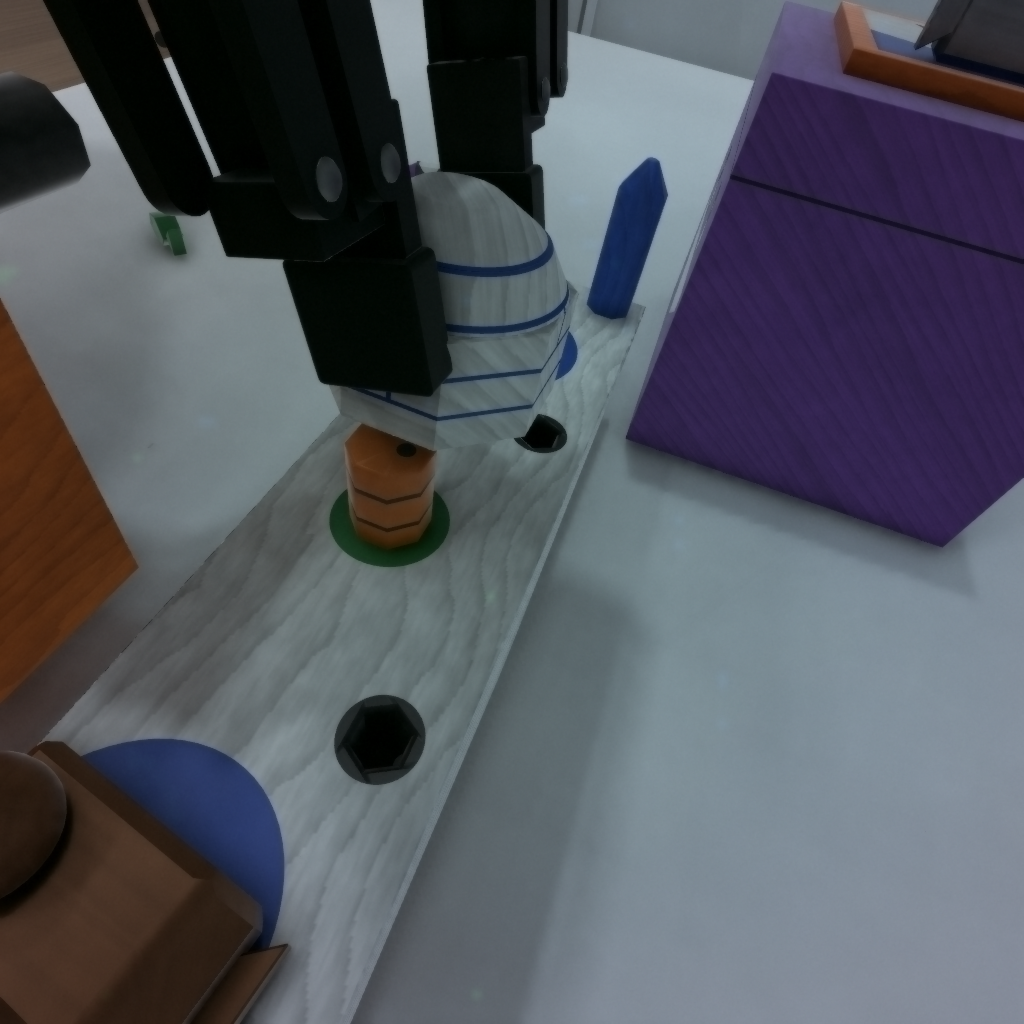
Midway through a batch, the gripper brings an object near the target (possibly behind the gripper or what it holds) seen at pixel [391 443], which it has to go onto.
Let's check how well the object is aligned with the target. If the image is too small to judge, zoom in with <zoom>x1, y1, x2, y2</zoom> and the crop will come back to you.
<zoom>230, 120, 680, 570</zoom>
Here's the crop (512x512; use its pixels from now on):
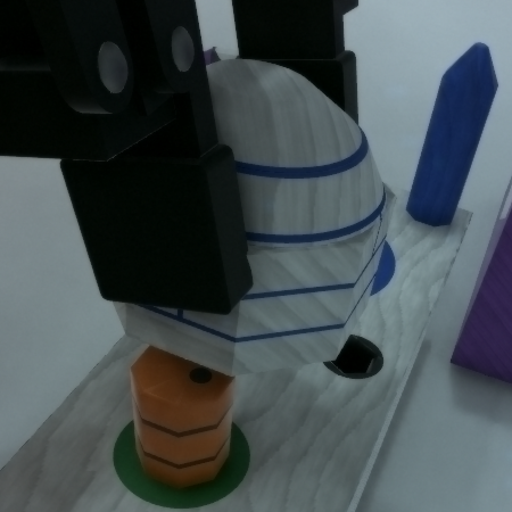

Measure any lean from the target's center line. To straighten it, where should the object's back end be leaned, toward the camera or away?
It should be leaned toward the camera.

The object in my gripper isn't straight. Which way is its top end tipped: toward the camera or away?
Away from the camera.

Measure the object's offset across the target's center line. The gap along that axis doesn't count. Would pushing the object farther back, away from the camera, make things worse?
Yes

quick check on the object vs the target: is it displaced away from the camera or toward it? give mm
away from the camera, 8 mm

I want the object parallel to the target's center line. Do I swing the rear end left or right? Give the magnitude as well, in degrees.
2° left

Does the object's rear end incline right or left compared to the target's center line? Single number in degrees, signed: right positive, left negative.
+2

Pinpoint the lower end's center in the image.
(237, 290)

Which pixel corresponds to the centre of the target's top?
(183, 368)

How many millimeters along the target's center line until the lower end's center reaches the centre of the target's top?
9 mm

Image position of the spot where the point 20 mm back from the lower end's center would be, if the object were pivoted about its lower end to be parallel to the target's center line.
(246, 168)

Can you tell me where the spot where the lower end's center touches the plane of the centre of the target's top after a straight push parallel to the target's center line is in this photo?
(234, 336)

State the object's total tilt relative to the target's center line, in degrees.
4
